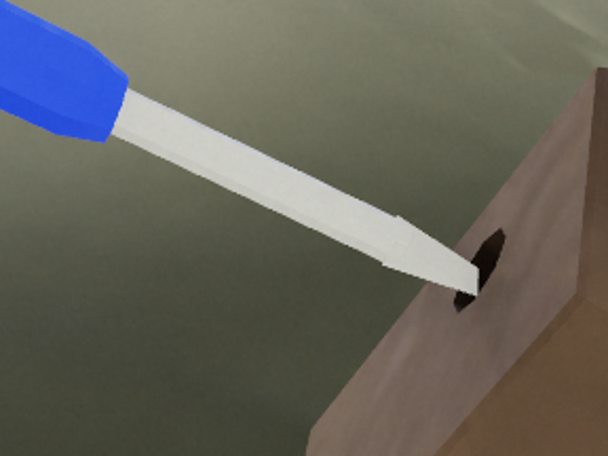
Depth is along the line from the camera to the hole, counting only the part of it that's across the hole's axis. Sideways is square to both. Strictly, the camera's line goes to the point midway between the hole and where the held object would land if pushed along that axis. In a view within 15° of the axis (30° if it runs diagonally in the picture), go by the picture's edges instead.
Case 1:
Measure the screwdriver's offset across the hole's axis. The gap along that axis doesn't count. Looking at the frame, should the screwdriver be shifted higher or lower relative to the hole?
Higher
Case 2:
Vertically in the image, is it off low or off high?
Low
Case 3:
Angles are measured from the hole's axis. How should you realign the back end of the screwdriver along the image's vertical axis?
Tilt it up
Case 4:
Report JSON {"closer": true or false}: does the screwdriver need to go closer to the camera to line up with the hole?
{"closer": false}
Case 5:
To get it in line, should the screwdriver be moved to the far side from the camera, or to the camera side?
To the far side from the camera, 6.6 mm.
